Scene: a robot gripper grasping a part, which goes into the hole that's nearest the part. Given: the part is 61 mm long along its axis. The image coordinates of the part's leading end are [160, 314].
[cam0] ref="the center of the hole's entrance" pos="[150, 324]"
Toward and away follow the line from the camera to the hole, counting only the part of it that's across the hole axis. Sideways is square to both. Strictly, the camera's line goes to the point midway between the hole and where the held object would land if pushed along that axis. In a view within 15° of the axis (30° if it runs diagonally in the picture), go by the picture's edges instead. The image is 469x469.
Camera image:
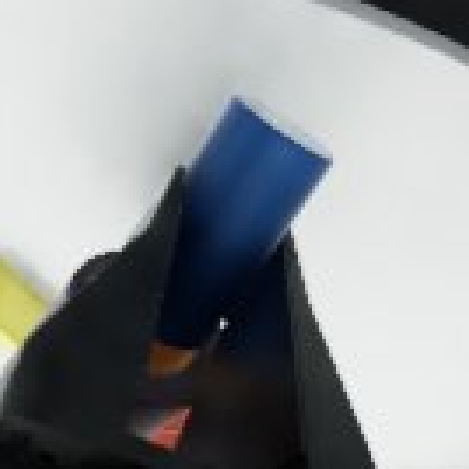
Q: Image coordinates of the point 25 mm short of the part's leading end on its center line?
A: [209, 242]
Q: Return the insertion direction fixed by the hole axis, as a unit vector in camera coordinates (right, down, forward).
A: [-0.47, 0.60, 0.65]
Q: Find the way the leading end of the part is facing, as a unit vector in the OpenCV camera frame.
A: [-0.49, 0.80, 0.35]
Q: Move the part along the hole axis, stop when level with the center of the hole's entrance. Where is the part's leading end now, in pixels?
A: [145, 329]
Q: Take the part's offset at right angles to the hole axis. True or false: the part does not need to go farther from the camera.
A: False
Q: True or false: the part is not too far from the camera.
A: True
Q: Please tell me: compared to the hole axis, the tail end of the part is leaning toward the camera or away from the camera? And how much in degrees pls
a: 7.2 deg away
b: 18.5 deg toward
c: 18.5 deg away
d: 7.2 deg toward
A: c
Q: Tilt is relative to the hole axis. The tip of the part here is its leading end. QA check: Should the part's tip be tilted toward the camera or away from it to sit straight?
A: The tip should be tilted 18.5° away from the camera.
